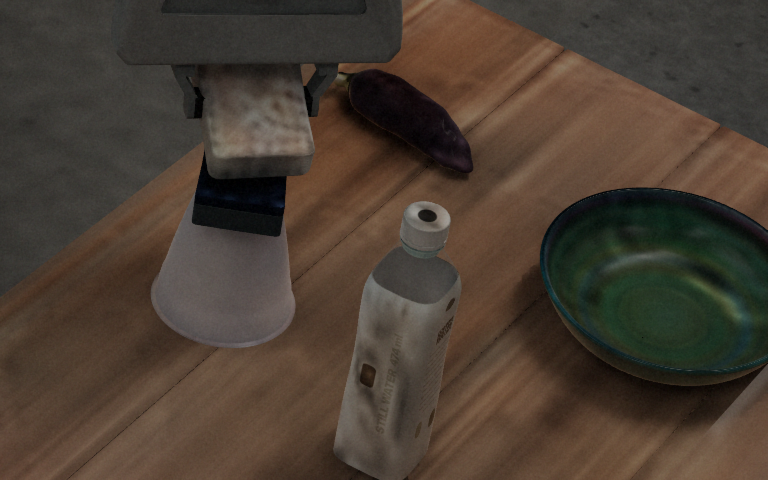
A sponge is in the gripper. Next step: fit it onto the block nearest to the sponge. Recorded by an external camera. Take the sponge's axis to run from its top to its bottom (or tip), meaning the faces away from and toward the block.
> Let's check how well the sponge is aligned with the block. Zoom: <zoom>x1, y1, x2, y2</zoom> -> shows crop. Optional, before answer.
<zoom>80, 20, 360, 300</zoom>
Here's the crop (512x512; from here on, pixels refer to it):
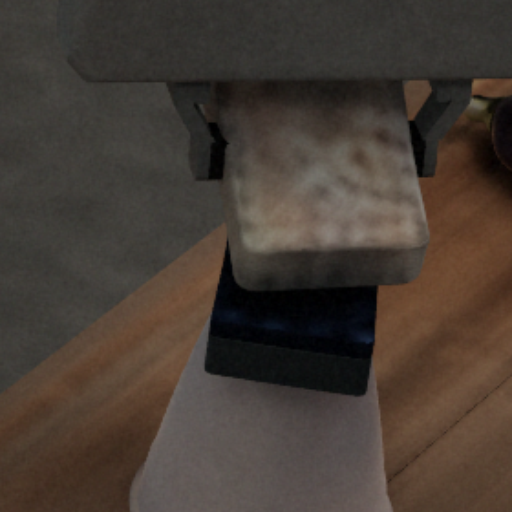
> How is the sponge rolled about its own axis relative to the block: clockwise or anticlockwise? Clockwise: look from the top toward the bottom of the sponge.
anticlockwise
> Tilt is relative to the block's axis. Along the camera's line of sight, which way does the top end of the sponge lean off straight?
Toward the camera
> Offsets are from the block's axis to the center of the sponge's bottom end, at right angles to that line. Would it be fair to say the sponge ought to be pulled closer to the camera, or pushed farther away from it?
pulled
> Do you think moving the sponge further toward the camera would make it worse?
No
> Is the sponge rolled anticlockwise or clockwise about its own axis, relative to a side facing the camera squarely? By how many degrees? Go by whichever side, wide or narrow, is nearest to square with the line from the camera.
anticlockwise, 18°
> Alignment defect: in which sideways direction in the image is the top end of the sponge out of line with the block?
Right
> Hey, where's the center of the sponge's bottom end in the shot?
x=309, y=170
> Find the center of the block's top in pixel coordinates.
x=304, y=230
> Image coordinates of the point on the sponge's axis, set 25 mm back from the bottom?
x=318, y=129
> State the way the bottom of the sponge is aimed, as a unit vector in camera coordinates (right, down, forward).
[-0.17, 0.59, 0.79]
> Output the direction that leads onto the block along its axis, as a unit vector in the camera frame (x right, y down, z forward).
[-0.15, 0.76, 0.63]
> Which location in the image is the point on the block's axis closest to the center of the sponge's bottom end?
x=309, y=198
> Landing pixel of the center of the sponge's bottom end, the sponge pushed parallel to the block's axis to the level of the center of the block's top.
x=304, y=202
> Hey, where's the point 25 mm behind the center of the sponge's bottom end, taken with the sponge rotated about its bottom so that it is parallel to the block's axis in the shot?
x=317, y=118
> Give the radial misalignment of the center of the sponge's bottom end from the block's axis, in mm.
18.0 mm
